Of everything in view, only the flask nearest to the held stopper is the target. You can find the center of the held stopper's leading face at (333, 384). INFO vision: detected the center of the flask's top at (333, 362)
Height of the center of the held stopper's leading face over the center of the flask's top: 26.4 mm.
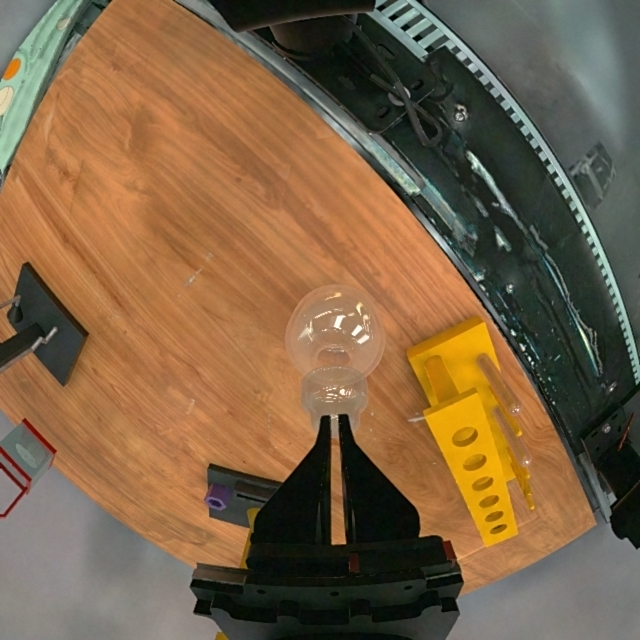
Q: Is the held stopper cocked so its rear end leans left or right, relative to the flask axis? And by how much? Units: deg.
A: 6 deg right
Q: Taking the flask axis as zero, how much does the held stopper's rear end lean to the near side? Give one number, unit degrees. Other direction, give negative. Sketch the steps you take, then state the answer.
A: If it were straight, the held stopper would be seen about 33° from end-on
It's seen about 55° from end-on
Its rear end leans 55 - 33 = 22° to the far side, so its leading end points to the near side
=> -22
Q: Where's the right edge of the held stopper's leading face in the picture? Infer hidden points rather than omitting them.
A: (366, 384)
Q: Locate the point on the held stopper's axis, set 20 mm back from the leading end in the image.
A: (335, 414)
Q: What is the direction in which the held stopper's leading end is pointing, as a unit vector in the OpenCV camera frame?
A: [-0.01, -0.70, 0.72]
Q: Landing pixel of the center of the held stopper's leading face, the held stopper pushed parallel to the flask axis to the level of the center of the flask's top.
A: (335, 362)
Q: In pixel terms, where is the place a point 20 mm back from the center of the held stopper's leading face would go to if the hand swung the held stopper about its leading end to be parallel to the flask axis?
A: (332, 404)
